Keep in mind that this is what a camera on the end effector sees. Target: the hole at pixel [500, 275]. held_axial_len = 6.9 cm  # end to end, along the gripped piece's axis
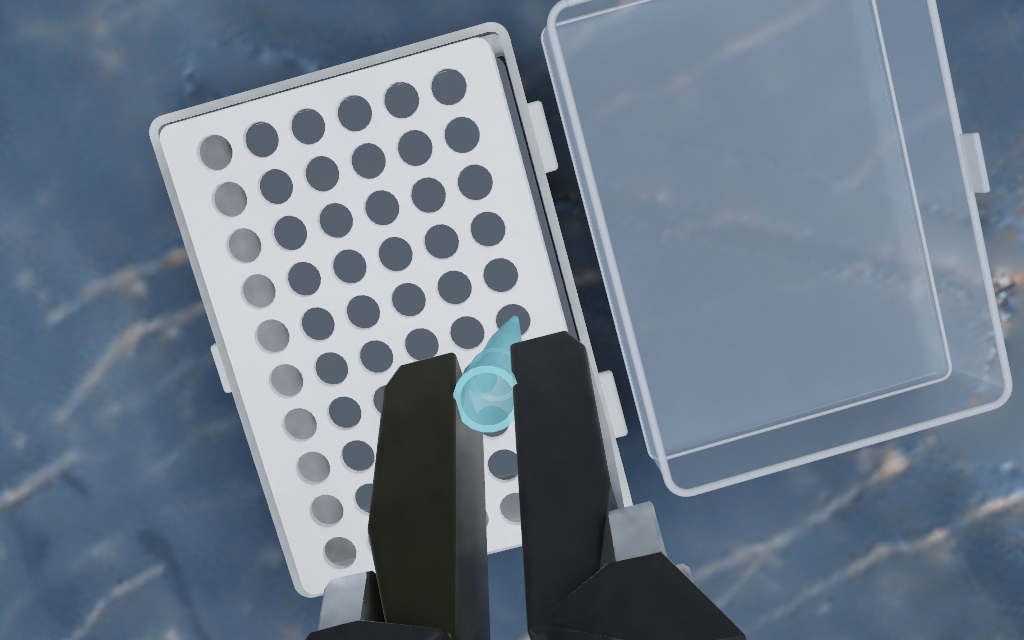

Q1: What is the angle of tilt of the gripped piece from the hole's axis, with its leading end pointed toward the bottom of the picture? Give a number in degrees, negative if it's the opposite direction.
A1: 0.5
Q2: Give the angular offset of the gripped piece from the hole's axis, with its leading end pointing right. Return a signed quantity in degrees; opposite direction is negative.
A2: 1.5
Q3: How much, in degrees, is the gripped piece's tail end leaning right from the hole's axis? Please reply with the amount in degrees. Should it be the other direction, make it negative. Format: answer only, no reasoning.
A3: -1.5
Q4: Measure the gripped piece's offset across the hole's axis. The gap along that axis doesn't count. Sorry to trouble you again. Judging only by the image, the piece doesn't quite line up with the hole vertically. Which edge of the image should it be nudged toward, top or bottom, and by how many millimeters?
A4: Top, 6.6 mm
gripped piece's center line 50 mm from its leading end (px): (496, 369)
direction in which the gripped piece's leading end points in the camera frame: [0.06, -0.15, 0.99]
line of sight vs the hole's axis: 7.4°
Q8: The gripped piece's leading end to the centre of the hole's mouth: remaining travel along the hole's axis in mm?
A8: Unclear from nearly end-on: probably 4 to 27 mm. A side view would settle it.
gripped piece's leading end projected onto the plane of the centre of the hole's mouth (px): (517, 305)
